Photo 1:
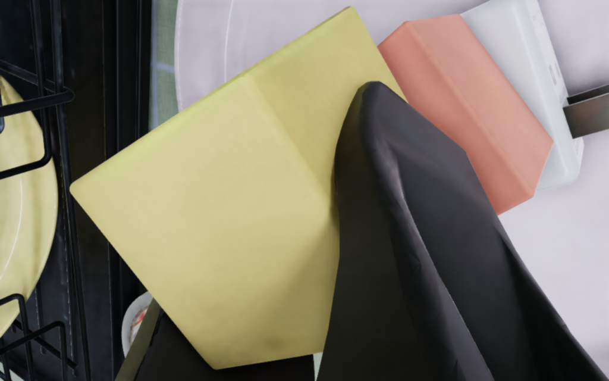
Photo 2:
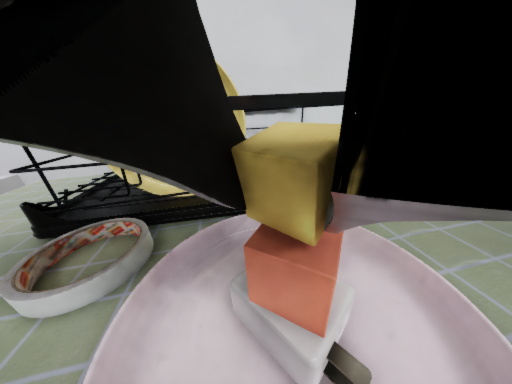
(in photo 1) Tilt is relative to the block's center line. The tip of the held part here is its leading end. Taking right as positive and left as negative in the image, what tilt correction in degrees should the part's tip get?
7°

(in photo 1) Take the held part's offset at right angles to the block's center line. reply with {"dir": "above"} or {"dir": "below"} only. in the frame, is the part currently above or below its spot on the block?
{"dir": "above"}

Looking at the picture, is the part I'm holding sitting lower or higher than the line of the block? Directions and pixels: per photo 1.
higher

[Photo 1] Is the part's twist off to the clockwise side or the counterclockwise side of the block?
clockwise

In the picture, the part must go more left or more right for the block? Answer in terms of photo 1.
More right

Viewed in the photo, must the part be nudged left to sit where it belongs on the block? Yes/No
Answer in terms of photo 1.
No

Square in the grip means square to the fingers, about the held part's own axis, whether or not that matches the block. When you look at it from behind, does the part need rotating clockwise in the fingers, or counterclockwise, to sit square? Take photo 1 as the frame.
counterclockwise

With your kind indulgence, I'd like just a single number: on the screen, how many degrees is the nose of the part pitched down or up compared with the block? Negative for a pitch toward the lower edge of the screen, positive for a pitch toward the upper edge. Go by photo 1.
+9°
